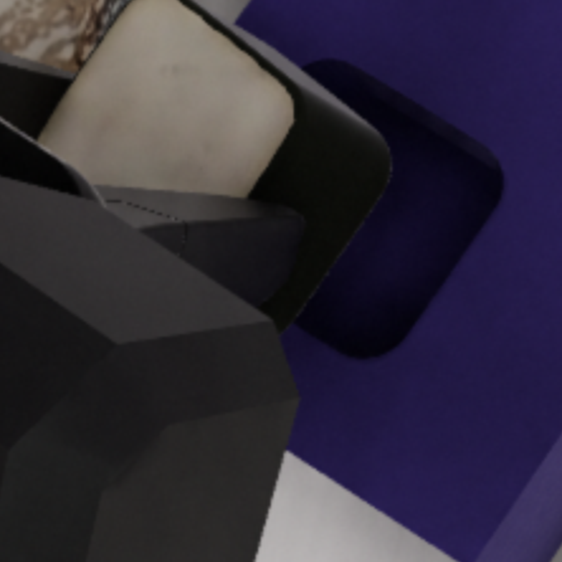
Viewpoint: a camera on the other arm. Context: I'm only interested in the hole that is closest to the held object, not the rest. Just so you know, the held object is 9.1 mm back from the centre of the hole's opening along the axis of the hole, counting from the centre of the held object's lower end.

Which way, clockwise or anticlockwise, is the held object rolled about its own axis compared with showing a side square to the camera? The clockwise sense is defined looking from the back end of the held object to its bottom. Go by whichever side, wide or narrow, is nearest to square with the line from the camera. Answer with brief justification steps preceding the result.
Across its bottom, its midline runs from (188, 294) to (330, 91)
Square to the camera, that would run from (205, 305) to (313, 81)
So it's rolled about 11° clockwise
So: Clockwise

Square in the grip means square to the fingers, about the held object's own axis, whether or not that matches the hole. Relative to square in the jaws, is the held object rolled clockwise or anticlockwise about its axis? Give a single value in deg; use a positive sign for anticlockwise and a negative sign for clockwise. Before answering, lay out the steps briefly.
Across its bottom, its midline runs from (188, 294) to (330, 91)
Square in the fingers, that would run from (196, 300) to (321, 85)
So it's rolled about 6° clockwise
So: -6

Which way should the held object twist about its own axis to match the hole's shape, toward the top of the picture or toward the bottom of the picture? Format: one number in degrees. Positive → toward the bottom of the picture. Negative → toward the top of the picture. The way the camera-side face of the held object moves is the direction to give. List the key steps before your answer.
Across its bottom, its midline runs from (188, 294) to (330, 91)
Matched to the hole, that would run from (197, 301) to (320, 85)
So it's rolled about 6° toward the bottom of the picture
So: -6

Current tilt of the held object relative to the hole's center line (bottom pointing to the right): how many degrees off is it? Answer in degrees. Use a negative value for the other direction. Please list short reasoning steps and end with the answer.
Bottom at (259, 193)
20 mm back along its center line: (173, 151)
If it were straight, that would be at (205, 145)
The difference has a component of 33.6 px to the left
At about 6.55 px/mm, that's 33.6 / 6.55 = 5.1 mm
Its back end leans asin(5.1 / 20) = 15° that way, so its bottom points to the right
So: 15

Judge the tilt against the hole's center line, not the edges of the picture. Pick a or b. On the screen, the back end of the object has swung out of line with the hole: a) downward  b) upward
a

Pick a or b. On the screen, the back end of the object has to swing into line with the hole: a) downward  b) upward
b

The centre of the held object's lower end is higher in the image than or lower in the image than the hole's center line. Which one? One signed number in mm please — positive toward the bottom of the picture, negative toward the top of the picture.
0.9
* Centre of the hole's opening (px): (346, 206)
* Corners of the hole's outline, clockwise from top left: (315, 41), (523, 168), (377, 377), (169, 244)
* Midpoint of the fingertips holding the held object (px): (179, 177)
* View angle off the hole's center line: 28 deg
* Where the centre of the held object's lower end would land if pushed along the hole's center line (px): (281, 213)
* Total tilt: 15 deg
